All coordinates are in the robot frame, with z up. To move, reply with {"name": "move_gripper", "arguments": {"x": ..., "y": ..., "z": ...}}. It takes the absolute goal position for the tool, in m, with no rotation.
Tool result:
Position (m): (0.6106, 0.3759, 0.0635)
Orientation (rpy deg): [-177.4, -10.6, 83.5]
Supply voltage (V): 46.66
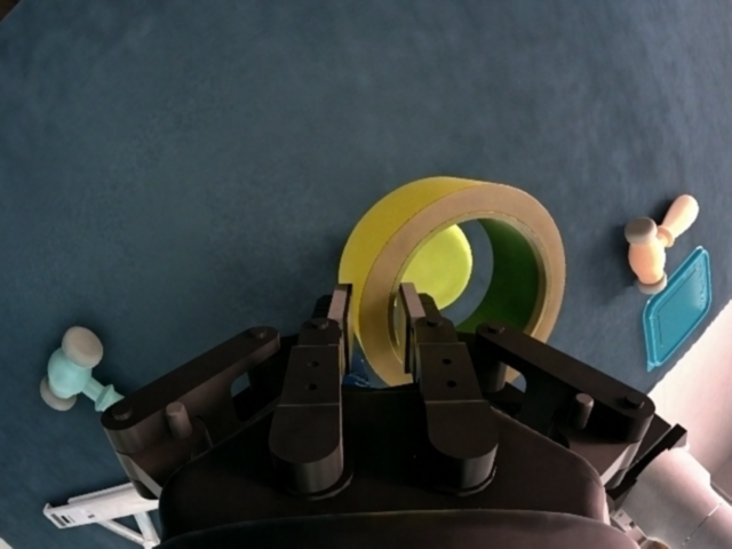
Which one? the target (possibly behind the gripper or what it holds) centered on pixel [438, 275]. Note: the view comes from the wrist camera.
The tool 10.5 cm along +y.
{"name": "move_gripper", "arguments": {"x": 0.6106, "y": 0.4809, "z": 0.0635}}

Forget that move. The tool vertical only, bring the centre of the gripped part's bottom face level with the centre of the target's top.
{"name": "move_gripper", "arguments": {"x": 0.6106, "y": 0.3759, "z": 0.0600}}
